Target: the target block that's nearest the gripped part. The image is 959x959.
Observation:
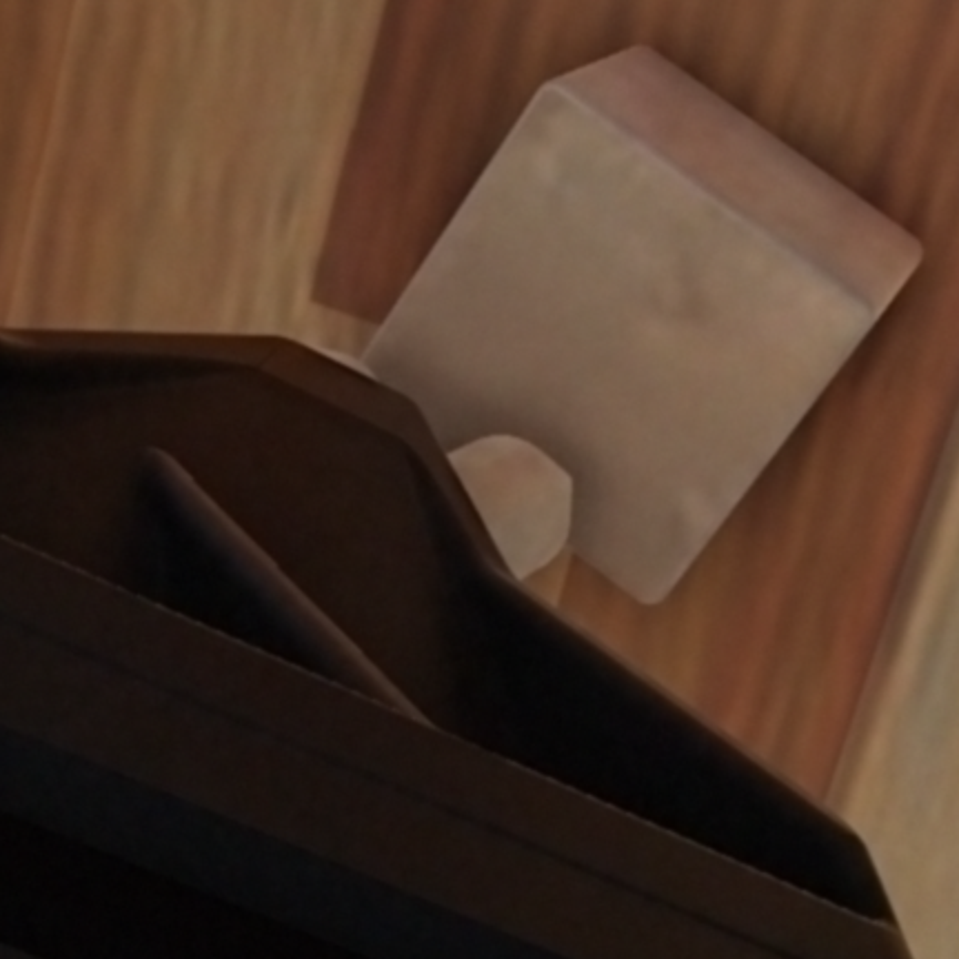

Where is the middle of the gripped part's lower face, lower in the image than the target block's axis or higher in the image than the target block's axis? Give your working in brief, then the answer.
Leading end at [391, 549], target block at [598, 350]
Gap along the axis ≈ 11.8 mm
Pushed straight on, it lands at [440, 507]
Its miss has a component of 171.2 px toward the bottom of the picture
Scale that way ≈ 12.44 px/mm
Offset = 171.2 / 12.44 = 13.8 mm
Answer: Lower
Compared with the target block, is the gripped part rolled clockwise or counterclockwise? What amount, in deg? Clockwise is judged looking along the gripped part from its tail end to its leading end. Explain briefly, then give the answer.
Across its leading end, its midline runs from [248, 480] to [541, 621]
Matched to the target block, that would run from [266, 442] to [521, 660]
So it's rolled about 16° counterclockwise
Answer: Counterclockwise, 16°
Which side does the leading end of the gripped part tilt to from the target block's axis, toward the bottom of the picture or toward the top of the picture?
Down
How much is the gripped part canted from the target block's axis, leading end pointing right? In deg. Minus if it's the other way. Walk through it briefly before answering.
Leading end at [391, 549]
10 mm back along its center line: [331, 581]
If it were straight, that would be at [344, 589]
The difference has a component of 13.6 px left
At about 13.25 px/mm, that's 13.6 / 13.25 = 1.0 mm
Its tail end leans asin(1.0 / 10) = 6° that way, so its leading end points right
Answer: 6
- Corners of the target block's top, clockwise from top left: [544, 74], [879, 316], [650, 617], [340, 381]
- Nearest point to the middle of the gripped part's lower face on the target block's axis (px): [556, 384]
